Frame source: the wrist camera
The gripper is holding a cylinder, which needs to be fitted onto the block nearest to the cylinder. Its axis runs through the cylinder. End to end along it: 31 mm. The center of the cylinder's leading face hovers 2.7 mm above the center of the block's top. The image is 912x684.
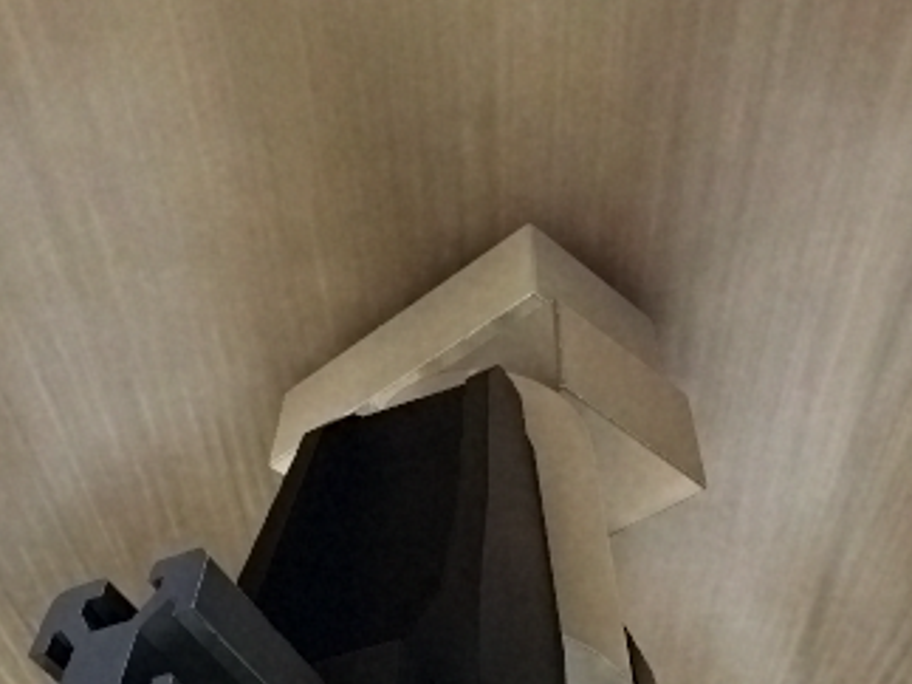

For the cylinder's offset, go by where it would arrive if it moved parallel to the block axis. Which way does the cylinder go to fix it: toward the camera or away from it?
Away from the camera, 21.9 mm.

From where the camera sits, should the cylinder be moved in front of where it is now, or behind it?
behind

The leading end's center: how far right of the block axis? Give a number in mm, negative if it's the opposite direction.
0.4

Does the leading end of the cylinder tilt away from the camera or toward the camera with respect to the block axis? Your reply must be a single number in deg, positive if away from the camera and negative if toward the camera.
7.0

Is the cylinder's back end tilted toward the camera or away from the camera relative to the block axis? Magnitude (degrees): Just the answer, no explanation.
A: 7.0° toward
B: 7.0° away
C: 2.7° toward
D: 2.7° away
A

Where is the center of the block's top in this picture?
[476, 526]

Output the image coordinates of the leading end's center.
[480, 451]

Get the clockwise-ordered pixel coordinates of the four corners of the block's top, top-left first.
[267, 559], [563, 384], [712, 489], [411, 633]

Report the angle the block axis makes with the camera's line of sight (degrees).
60.0

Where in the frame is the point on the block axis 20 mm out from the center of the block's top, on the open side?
[474, 682]

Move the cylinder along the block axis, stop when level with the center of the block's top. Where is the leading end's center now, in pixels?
[480, 433]
